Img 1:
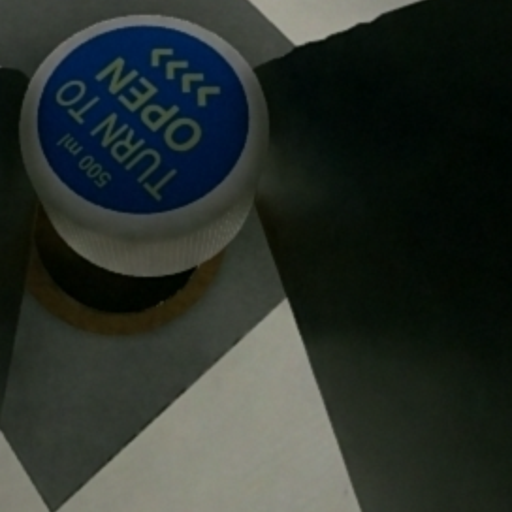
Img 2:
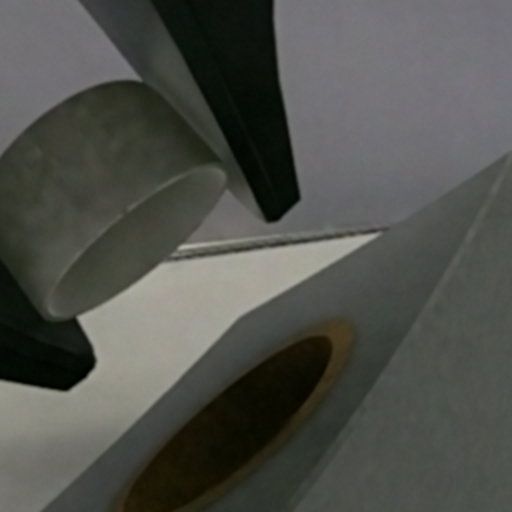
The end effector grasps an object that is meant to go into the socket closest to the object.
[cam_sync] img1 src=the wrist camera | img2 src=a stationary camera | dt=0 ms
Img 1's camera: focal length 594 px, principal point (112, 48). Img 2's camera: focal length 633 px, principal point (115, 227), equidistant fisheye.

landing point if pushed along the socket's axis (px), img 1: (150, 189)
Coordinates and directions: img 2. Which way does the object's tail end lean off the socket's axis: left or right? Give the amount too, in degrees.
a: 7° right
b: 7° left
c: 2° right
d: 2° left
c
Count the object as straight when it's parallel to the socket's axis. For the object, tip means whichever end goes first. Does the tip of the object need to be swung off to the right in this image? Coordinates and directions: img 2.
Yes.
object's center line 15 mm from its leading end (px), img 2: (71, 163)
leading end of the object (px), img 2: (140, 247)
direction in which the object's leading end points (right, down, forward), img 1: [0.08, 0.56, 0.82]
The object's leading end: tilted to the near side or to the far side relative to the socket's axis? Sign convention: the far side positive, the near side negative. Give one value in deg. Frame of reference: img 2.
-12
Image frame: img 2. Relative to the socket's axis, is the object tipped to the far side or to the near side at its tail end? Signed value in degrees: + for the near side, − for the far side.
-12
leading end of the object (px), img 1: (146, 164)
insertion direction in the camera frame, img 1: [0.08, 0.37, 0.93]
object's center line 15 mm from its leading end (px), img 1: (141, 113)
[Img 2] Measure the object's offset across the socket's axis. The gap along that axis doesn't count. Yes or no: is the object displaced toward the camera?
No
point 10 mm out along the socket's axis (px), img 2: (173, 366)
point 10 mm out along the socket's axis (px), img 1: (110, 204)
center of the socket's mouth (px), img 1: (115, 211)
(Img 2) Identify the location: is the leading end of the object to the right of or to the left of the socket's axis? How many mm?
right, 7 mm
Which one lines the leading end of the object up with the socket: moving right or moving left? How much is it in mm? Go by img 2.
left, 7 mm
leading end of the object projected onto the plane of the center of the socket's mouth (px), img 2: (262, 386)
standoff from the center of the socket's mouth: 24 mm
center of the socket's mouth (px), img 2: (225, 425)
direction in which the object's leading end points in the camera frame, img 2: [0.60, 0.74, -0.31]
